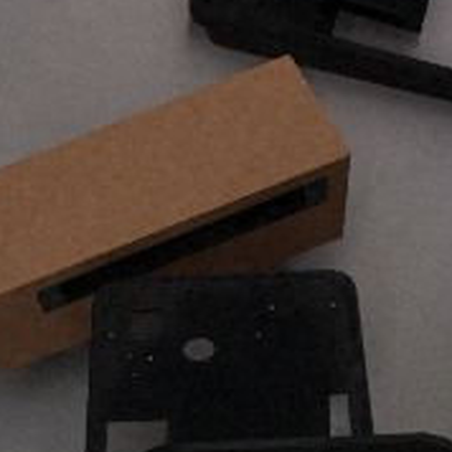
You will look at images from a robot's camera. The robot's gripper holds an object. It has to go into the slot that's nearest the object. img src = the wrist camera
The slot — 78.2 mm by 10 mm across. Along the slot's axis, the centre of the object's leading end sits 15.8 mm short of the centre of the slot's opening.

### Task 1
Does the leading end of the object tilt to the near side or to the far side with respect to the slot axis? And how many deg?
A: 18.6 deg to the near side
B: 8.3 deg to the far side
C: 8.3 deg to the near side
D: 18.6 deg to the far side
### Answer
B
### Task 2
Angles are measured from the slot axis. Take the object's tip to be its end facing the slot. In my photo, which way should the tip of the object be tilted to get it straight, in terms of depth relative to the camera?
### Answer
Toward the camera
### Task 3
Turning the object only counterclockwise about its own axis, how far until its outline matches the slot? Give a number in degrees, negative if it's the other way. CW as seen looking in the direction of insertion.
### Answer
+3.1
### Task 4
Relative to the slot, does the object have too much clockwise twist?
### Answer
Yes.
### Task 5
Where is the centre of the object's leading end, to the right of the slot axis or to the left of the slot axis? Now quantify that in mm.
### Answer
Right, 6 mm
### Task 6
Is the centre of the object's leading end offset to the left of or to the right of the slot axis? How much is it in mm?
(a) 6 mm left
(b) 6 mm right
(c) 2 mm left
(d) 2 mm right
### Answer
b
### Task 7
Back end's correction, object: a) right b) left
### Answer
a
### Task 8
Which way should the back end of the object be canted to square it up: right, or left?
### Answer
It should be canted right.
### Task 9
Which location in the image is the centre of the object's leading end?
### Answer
(222, 279)
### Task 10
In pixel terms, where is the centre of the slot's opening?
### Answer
(184, 245)
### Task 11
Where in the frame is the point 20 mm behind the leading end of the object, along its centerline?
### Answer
(224, 336)
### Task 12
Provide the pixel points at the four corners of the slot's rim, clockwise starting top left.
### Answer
(58, 285), (306, 186), (305, 207), (65, 303)
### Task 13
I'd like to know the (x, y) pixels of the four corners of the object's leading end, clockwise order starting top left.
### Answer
(102, 277), (344, 265), (342, 280), (105, 292)
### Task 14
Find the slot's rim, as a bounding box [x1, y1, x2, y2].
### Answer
[58, 186, 306, 303]
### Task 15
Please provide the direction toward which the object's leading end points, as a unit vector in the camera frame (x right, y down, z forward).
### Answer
[0.01, -0.89, 0.46]
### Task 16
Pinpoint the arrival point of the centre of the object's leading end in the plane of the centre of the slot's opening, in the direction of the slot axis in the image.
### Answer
(202, 239)
